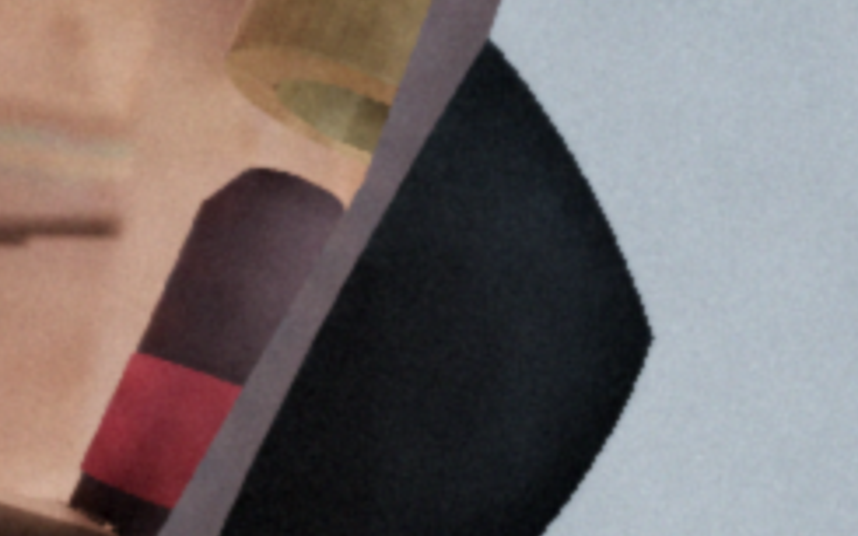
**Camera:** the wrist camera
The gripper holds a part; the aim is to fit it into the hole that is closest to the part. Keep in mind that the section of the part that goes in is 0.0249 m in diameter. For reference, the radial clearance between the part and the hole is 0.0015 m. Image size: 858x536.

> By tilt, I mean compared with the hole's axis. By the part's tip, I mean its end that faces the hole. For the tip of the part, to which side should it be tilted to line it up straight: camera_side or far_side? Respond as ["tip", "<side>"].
["tip", "camera_side"]
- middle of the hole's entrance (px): (361, 125)
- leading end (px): (294, 190)
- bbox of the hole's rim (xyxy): [273, 78, 449, 165]
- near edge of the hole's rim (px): (374, 98)
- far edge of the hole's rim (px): (350, 146)
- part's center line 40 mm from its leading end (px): (196, 452)
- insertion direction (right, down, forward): [0.37, -0.92, 0.14]
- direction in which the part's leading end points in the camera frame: [0.32, -0.92, 0.23]
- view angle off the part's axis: 74.5 degrees
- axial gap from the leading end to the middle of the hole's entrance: 12.7 mm
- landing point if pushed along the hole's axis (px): (326, 114)
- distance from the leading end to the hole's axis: 5.8 mm
